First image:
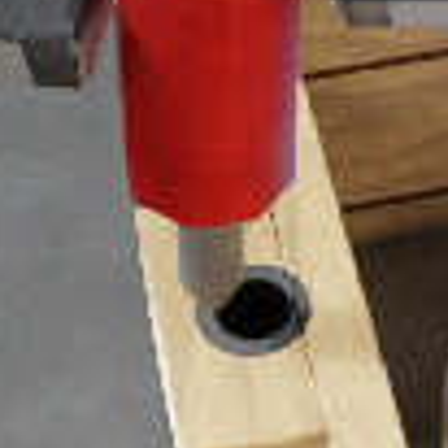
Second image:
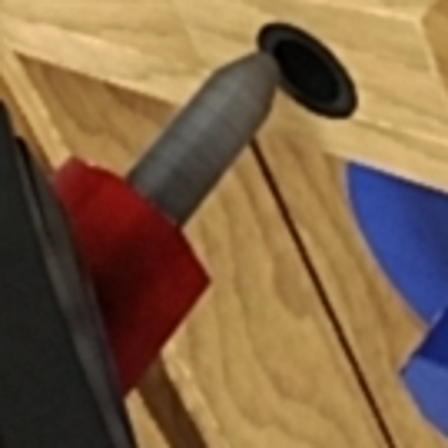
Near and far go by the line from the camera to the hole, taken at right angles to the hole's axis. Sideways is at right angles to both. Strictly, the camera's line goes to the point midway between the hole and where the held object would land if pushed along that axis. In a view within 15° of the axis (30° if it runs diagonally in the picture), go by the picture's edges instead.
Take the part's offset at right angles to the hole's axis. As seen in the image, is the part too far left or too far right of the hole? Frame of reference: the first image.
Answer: Too far left
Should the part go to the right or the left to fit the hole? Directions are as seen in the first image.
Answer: It should go to the right.
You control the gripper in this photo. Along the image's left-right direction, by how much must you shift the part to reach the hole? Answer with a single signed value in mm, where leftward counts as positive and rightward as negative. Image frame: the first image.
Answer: -3.7 mm
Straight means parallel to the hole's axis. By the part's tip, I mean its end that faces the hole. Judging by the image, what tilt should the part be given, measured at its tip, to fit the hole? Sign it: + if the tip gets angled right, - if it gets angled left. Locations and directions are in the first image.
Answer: 4°
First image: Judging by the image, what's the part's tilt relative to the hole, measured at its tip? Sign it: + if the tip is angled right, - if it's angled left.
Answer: -4°
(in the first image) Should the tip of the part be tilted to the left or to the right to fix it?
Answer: The tip should be tilted to the right.
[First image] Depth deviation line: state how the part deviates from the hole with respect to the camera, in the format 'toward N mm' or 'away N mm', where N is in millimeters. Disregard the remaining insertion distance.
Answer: toward 0.6 mm
